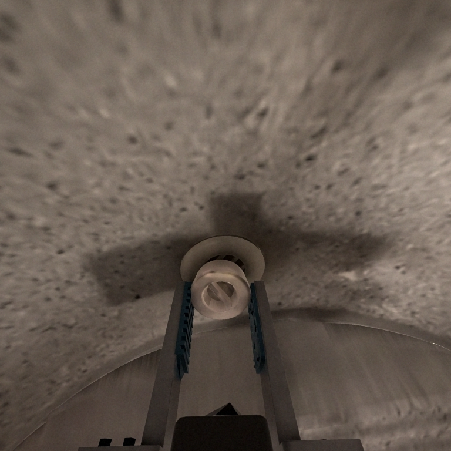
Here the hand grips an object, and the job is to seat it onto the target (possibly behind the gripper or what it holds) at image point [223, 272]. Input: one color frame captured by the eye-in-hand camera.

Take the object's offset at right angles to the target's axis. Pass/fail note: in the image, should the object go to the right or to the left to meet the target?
To the right
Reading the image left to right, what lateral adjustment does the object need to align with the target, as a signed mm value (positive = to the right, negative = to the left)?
+2 mm
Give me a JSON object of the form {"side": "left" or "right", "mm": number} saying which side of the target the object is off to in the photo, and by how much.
{"side": "left", "mm": 2}
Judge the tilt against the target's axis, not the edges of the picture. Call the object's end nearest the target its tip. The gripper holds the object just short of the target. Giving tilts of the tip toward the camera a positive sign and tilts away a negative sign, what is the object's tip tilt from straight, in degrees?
-11°
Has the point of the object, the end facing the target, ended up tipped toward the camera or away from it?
Away from it
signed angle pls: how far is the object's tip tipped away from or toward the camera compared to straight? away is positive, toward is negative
+11°
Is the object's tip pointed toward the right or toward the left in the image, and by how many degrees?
Toward the right, 3°
